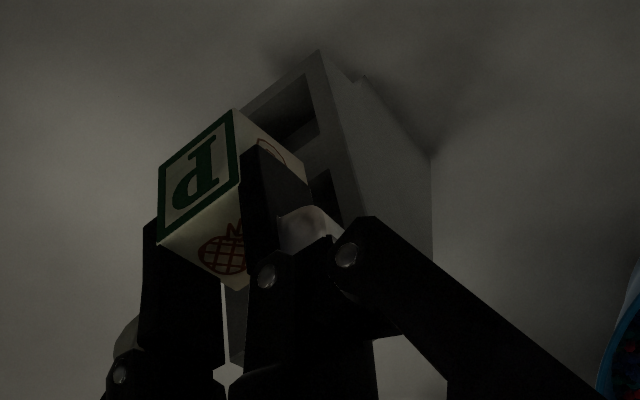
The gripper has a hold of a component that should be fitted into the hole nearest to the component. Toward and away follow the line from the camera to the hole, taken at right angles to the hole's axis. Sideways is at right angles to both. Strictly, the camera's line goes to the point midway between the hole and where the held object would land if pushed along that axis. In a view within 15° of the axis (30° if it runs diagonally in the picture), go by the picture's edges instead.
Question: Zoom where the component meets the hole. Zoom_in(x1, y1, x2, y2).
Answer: zoom_in(120, 150, 360, 390)
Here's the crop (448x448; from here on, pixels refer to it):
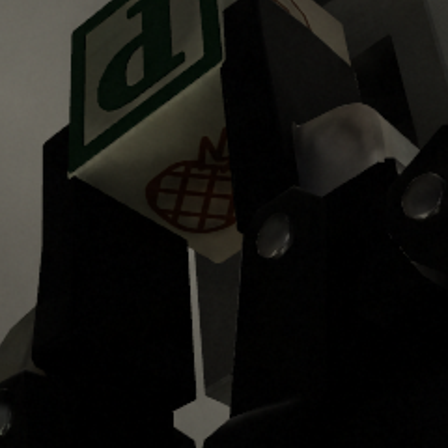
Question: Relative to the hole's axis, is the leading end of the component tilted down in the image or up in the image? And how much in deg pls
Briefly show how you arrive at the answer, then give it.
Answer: Leading end at [284, 142]
20 mm back along its center line: [189, 78]
If it were straight, that would be at [191, 77]
The difference has a component of 1.6 px down in the image
At about 7.13 px/mm, that's 1.6 / 7.13 = 0.2 mm
Its rear end leans asin(0.2 / 20) = 1° that way, so its leading end points up in the image
So: up, 1°
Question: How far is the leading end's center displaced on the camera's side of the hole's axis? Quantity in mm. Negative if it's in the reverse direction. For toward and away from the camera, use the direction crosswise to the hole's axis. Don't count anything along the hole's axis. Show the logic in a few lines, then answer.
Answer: Leading end at [284, 142], hole at [322, 165]
Gap along the axis ≈ 6.1 mm
Pushed straight in, it lands at [310, 160]
Its miss has a component of 13.3 px farther from the camera
Scale that way ≈ 4.09 px/mm
Offset = 13.3 / 4.09 = 3.3 mm
So: -3.3
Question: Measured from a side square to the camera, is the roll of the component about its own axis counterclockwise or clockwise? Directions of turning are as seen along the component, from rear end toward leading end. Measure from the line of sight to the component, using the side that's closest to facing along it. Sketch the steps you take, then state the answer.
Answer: Across its leading end, its midline runs from [214, 191] to [358, 90]
Square to the camera, that would run from [228, 224] to [339, 62]
So it's rolled about 33° clockwise
So: clockwise
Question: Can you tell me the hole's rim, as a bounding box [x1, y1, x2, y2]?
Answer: [232, 32, 431, 307]
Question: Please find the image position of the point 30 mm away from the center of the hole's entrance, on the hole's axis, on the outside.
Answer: [183, 67]
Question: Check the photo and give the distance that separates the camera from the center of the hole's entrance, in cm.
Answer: 18.6 cm
